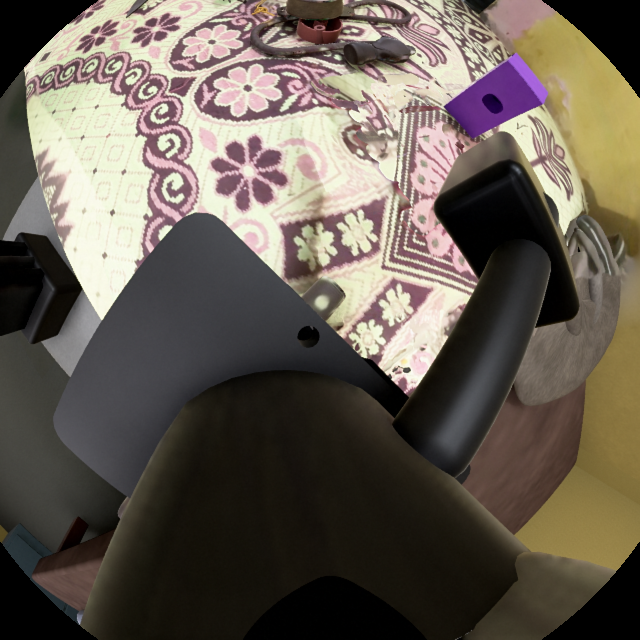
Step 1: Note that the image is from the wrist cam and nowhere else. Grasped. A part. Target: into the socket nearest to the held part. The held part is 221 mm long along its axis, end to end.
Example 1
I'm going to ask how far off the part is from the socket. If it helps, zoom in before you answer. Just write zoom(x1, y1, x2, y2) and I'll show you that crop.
zoom(280, 10, 600, 330)
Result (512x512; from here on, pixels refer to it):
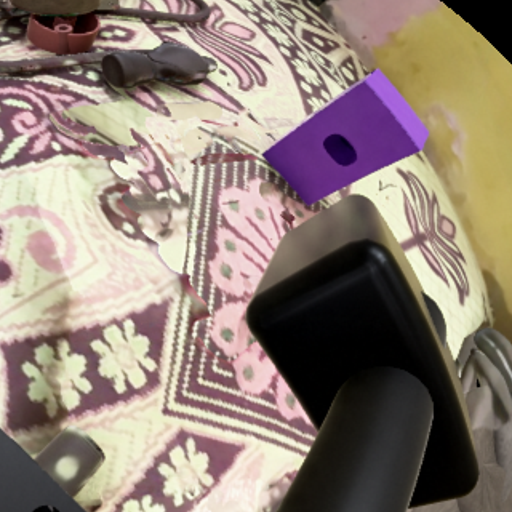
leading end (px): (87, 441)
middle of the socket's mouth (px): (340, 150)
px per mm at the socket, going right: 1.8
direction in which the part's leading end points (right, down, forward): [0.66, -0.73, 0.16]
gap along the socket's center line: 222 mm
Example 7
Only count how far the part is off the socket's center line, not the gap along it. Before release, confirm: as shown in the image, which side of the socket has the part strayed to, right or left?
Left
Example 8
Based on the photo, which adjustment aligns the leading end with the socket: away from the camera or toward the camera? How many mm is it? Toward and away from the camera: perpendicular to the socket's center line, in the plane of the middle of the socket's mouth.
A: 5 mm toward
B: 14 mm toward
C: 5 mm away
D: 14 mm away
B
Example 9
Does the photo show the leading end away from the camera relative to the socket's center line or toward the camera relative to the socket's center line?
away
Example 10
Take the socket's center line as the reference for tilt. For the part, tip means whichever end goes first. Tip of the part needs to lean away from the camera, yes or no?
No
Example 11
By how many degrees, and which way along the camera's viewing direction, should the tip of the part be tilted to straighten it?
8.0° toward the camera
